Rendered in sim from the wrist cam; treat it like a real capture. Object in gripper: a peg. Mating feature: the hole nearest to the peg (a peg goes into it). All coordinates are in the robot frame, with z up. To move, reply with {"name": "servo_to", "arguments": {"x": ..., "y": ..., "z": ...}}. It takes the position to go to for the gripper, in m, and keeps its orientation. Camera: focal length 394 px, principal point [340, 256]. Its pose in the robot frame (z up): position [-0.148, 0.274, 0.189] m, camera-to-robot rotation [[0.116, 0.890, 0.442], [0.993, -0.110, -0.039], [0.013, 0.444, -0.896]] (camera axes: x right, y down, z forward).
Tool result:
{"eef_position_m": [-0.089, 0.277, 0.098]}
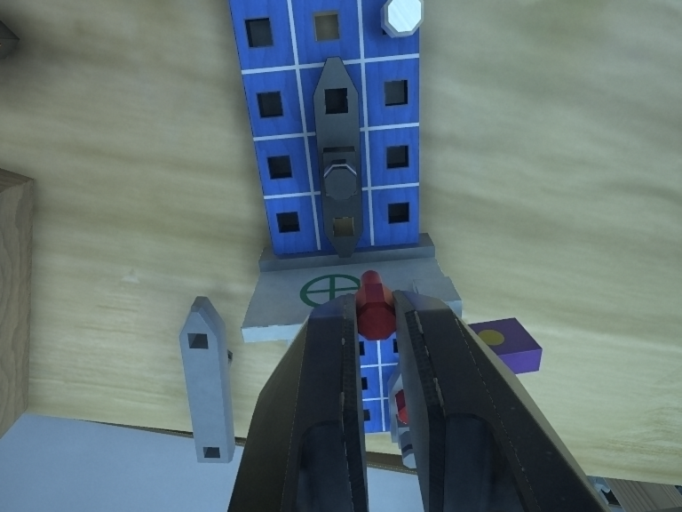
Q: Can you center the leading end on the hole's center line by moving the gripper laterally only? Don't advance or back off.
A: {"name": "servo_to", "arguments": {"x": -0.093, "y": 0.270, "z": 0.098}}
